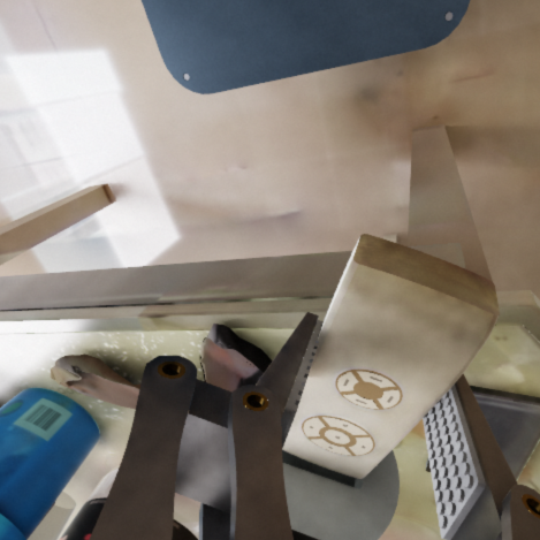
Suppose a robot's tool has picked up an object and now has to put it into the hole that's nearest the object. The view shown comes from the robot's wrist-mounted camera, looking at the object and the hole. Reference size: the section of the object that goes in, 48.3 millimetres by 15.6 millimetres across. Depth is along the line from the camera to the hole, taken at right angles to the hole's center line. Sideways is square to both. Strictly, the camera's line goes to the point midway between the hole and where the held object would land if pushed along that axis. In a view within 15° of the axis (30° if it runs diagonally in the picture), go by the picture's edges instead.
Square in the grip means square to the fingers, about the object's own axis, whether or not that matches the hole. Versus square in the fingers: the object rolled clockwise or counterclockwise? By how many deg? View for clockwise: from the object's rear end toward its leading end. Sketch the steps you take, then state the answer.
Across its leading end, its midline runs from (289, 441) to (353, 465)
Square in the fingers, that would run from (289, 441) to (353, 465)
So it's rolled about 0°
So: 0 degrees
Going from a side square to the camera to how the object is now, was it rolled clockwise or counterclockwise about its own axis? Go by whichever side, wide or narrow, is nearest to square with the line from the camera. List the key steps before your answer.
Across its leading end, its midline runs from (289, 441) to (353, 465)
Square to the camera, that would run from (293, 432) to (350, 474)
So it's rolled about 16° counterclockwise
So: counterclockwise
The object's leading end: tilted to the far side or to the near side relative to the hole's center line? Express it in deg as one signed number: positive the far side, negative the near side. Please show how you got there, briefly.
Leading end at (321, 453)
50 mm back along its center line: (349, 407)
If it were straight, that would be at (348, 394)
The difference has a component of 9.9 px to the near side
At about 1.77 px/mm, that's 9.9 / 1.77 = 5.6 mm
Its rear end leans asin(5.6 / 50) = 6° that way, so its leading end points to the far side
So: 6
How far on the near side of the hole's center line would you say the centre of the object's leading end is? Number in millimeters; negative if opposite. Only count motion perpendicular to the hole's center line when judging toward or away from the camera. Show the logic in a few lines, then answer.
Leading end at (321, 453), hole at (319, 459)
Gap along the axis ≈ 2.9 mm
Pushed straight in, it lands at (320, 456)
Its miss has a component of 3.1 px to the far side
Scale that way ≈ 1.75 px/mm
Offset = 3.1 / 1.75 = 1.8 mm
So: -1.8
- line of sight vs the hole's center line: 32 degrees
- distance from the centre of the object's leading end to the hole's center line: 1.8 mm
